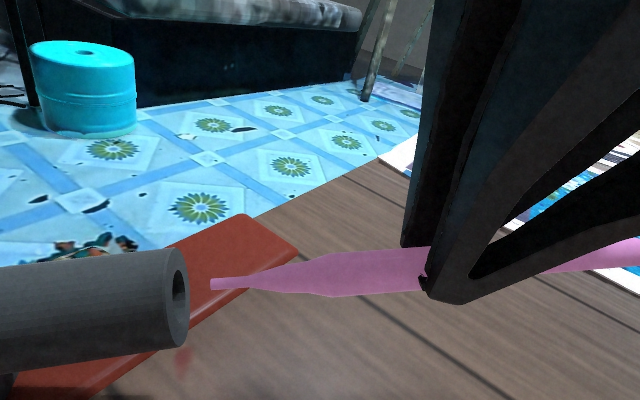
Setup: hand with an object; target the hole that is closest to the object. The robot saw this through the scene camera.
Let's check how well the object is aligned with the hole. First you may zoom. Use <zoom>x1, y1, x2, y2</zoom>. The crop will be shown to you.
<zoom>100, 110, 390, 400</zoom>
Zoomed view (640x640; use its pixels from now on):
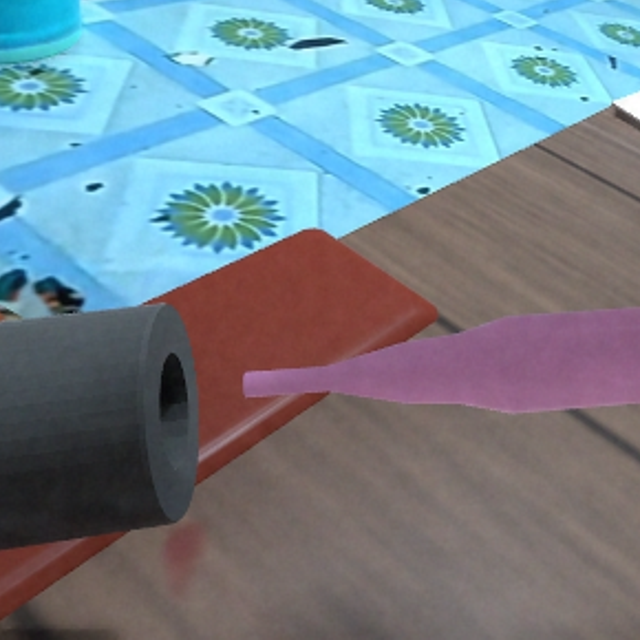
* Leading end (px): (245, 385)
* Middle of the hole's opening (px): (175, 409)
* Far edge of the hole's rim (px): (188, 407)
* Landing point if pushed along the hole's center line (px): (162, 395)
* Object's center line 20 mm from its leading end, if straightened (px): (422, 361)

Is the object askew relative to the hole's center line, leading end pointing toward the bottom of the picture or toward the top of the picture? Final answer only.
Up

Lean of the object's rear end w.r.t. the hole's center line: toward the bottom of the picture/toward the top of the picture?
Down

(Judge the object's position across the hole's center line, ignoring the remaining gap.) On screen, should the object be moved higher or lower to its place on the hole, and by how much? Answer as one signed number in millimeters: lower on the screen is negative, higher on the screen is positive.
-1.7 mm

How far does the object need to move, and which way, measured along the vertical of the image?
1.7 mm toward the bottom

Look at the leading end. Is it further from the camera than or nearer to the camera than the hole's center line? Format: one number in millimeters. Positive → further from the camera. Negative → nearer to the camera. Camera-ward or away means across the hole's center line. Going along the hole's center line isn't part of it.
-5.0

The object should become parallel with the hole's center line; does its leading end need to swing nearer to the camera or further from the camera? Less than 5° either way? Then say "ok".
ok
